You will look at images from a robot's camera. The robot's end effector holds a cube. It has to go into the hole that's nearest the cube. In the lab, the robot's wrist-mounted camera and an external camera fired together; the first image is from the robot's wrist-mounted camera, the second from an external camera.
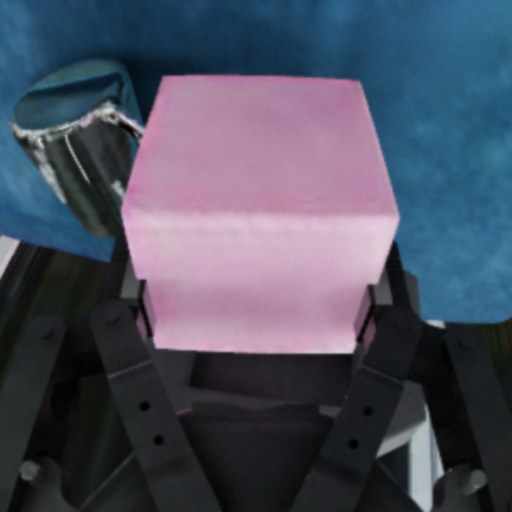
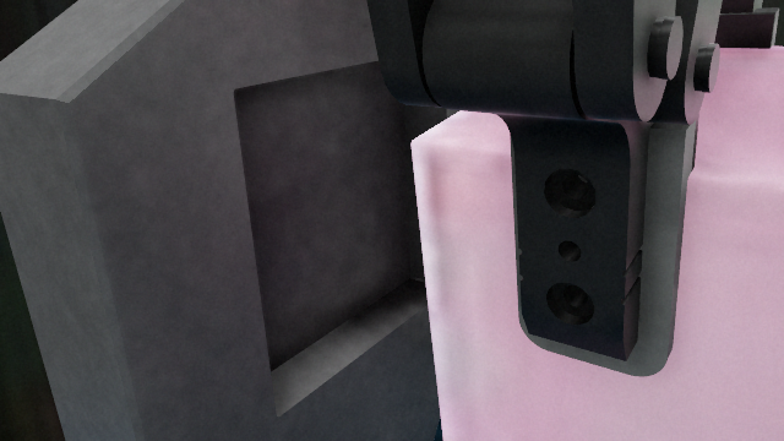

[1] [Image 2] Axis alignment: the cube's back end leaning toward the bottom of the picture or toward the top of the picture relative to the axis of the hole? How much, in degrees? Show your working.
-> Leading end at (511, 233)
50 mm back along its center line: (769, 285)
If it were straight, that would be at (769, 284)
The difference has a component of 1.7 px toward the bottom of the picture
At about 5.63 px/mm, that's 1.7 / 5.63 = 0.3 mm
Its back end leans asin(0.3 / 50) = 0° that way
Answer: 0°

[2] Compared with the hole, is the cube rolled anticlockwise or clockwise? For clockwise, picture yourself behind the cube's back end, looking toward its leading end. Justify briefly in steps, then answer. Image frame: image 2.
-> Across its leading end, its midline runs from (505, 81) to (515, 355)
Matched to the hole, that would run from (515, 76) to (507, 364)
So it's rolled about 7° anticlockwise
Answer: anticlockwise

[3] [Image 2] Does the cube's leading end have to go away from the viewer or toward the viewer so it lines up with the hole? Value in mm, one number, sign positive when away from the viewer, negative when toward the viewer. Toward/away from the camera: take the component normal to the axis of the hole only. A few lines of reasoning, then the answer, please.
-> Image 2: leading end at (511, 233), hole at (369, 214)
Image 1: leading end at (255, 276), hole at (278, 327)
Let g be the gap along the axis, d the offset away from image 2's camera, and s the offset downward in image 2
s ≈ -2.3 mm
In image 2 it looks 31.6 mm out along the axis: 0.8 g + 0.59 d + 0.01 s = 31.6
In image 1 it looks -11.5 mm across the axis (right is positive): -0.91 d + 0.41 s = -11.5
Solving: g = 31.0 mm, d = 11.6 mm
Answer: -11.6

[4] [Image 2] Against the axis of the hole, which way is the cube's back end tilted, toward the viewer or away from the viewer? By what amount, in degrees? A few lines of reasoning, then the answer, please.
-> If it were straight, the cube would be seen about 67° from end-on
It's seen about 67° from end-on
Its back end leans 67 - 67 = 0°
Answer: 0°
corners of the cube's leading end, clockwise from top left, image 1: (176, 212), (335, 216), (353, 354), (155, 349)
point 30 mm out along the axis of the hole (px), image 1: (283, 286)
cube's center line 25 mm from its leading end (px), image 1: (257, 233)
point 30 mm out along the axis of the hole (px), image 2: (483, 238)
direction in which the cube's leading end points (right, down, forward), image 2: [-0.81, -0.18, 0.56]
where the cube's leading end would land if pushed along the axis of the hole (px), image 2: (398, 211)
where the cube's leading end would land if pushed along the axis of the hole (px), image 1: (253, 318)

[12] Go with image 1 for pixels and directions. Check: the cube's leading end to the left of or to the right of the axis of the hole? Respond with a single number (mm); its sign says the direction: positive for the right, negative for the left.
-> -11.3

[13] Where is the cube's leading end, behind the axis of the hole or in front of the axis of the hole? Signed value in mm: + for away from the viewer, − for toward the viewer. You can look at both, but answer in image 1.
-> 3.2

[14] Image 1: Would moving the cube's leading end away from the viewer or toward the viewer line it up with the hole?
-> toward
